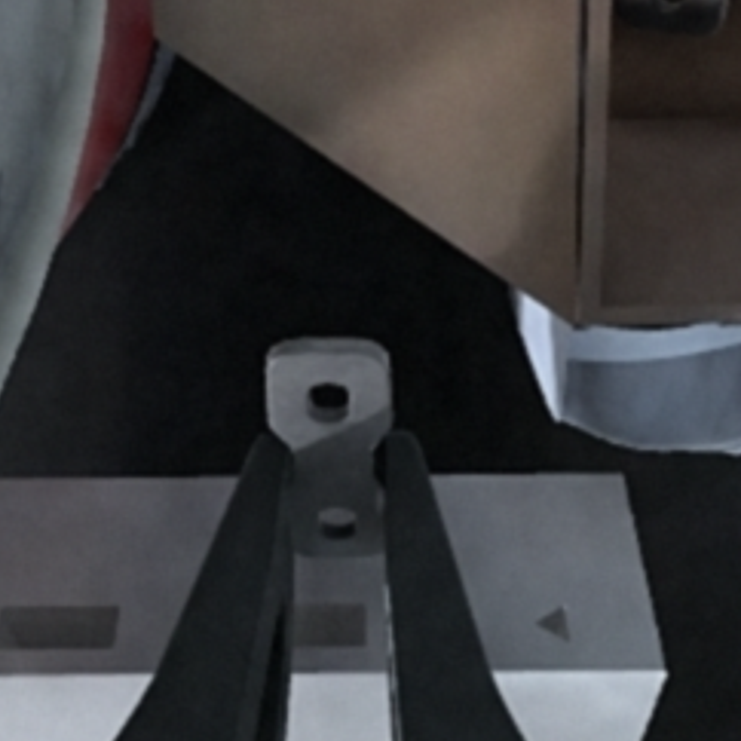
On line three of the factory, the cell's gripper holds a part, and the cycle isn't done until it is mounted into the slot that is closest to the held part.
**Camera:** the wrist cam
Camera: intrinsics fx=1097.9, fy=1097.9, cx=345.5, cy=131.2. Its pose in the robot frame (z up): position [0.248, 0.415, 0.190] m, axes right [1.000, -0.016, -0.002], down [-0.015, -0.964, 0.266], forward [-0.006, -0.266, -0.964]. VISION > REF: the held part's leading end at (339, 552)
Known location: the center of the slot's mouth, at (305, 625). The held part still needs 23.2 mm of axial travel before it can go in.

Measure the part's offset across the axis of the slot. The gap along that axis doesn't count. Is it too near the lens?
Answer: Yes

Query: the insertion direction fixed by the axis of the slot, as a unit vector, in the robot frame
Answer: [0.00, -0.91, -0.42]

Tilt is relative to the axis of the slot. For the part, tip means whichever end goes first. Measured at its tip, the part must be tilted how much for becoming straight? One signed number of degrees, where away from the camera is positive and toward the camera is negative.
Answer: -3°

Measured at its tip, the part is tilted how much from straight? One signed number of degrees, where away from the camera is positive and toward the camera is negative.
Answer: +3°

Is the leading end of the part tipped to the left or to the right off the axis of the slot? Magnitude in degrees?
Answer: right, 1°

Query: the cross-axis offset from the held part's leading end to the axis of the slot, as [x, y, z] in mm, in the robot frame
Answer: [-4.9, 1.2, -2.5]

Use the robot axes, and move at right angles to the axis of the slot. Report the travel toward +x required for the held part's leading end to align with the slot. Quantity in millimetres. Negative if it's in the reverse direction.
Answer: -5

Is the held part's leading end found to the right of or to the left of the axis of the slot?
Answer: right

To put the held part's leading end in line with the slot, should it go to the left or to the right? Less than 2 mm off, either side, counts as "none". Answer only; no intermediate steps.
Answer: left

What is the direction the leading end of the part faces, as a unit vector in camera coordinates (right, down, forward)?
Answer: [0.03, 0.74, 0.68]

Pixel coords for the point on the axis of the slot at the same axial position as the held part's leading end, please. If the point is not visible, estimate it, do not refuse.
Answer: (297, 530)

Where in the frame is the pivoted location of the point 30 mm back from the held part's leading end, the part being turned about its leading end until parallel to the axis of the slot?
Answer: (334, 389)

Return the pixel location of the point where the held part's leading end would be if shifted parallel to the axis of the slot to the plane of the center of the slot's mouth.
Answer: (343, 646)
